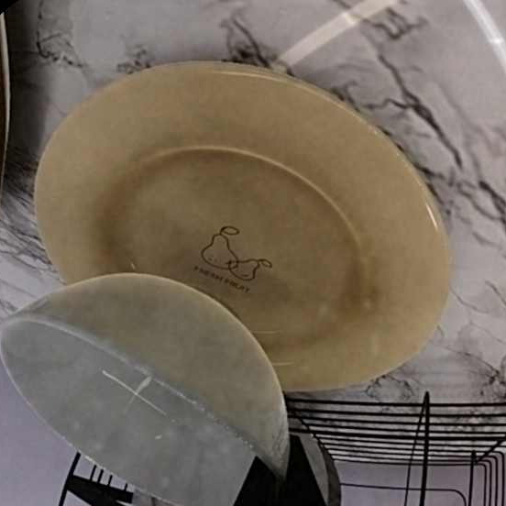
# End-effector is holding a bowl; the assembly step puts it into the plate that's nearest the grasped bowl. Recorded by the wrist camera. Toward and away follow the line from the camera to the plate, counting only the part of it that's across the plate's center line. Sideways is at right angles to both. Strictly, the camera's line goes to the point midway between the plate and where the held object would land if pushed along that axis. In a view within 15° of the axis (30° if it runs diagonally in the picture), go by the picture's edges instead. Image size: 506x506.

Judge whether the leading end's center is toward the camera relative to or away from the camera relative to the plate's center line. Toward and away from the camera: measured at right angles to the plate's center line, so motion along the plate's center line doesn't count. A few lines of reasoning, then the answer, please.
Leading end at [196, 330], plate at [213, 300]
Gap along the axis ≈ 12.5 mm
Pushed straight in, it lands at [205, 309]
Its miss has a component of 11.4 px away from the camera
Scale that way ≈ 1.15 px/mm
Offset = 11.4 / 1.15 = 9.9 mm
Final answer: Away

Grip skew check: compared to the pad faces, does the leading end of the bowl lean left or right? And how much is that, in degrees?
12° right

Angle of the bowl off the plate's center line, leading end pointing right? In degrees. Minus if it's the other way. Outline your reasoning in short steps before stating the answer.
Leading end at [196, 330]
50 mm back along its center line: [143, 418]
If it were straight, that would be at [160, 434]
The difference has a component of 20.0 px left
At about 2.55 px/mm, that's 20.0 / 2.55 = 7.8 mm
Its tail end leans asin(7.8 / 50) = 9° that way, so its leading end points right
Final answer: 9

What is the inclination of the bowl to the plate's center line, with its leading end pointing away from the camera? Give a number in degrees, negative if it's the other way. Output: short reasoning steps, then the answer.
If it were straight, the bowl would be seen about 63° from end-on
It's seen about 49° from end-on
Its tail end leans 63 - 49 = 14° toward the camera, so its leading end points away from the camera
Final answer: 14

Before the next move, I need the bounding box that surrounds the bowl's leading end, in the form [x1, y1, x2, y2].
[148, 281, 250, 370]
